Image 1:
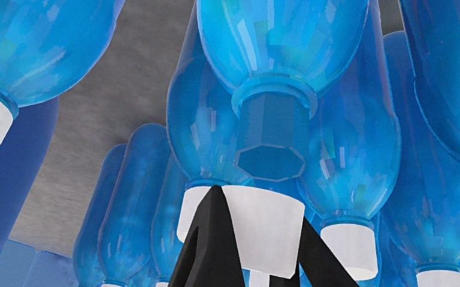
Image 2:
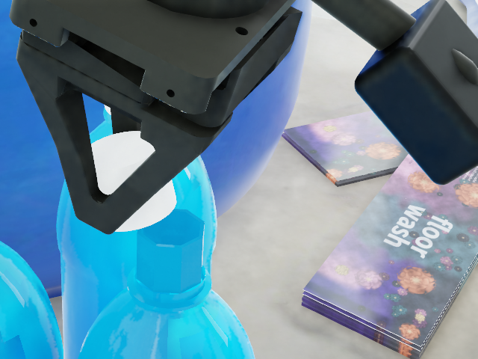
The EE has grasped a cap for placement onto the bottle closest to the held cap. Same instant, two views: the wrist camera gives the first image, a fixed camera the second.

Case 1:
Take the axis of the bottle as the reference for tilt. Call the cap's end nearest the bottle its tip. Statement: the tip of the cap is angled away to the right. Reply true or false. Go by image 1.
true

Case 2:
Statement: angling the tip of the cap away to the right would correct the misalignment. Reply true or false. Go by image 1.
false

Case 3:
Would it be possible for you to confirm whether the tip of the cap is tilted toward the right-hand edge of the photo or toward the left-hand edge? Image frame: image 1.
It is tilted toward the right-hand edge.

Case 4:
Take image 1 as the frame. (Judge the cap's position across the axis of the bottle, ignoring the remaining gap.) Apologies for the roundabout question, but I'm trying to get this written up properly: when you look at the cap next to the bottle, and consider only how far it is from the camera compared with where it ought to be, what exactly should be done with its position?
Move it closer to the camera

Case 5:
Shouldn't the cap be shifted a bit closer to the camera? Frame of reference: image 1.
Yes

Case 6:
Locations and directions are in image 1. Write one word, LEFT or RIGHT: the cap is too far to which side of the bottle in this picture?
LEFT

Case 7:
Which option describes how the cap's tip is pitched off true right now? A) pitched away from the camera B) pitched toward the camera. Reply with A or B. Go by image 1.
B

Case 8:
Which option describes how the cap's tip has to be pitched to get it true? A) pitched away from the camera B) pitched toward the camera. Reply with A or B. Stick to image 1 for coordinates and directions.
A

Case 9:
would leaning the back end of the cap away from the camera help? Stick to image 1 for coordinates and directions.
no
